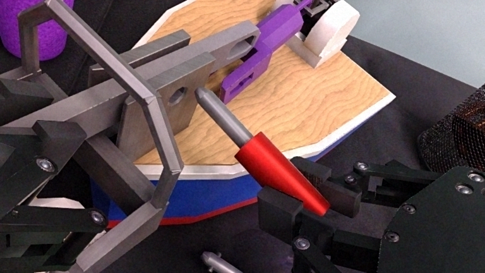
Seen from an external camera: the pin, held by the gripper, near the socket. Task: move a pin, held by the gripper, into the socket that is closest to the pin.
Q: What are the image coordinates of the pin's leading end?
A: (197, 89)
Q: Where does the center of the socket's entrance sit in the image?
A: (177, 96)
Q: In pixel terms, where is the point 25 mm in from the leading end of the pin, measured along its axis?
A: (235, 129)
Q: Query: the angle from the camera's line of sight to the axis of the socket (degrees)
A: 68
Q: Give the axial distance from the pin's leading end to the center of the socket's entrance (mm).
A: 3.0
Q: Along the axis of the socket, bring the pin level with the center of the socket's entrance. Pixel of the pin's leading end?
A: (192, 84)
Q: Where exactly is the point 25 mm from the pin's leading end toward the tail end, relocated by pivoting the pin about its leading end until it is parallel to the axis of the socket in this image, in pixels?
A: (237, 126)
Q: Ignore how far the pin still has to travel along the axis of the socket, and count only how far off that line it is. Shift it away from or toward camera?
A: Toward
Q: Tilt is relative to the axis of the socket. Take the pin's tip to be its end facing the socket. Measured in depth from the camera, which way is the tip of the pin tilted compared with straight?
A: Toward the camera
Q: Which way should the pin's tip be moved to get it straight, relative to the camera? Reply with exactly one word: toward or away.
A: away
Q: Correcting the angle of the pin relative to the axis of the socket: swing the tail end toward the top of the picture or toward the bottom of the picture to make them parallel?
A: up
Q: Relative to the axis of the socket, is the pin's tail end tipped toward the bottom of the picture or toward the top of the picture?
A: down
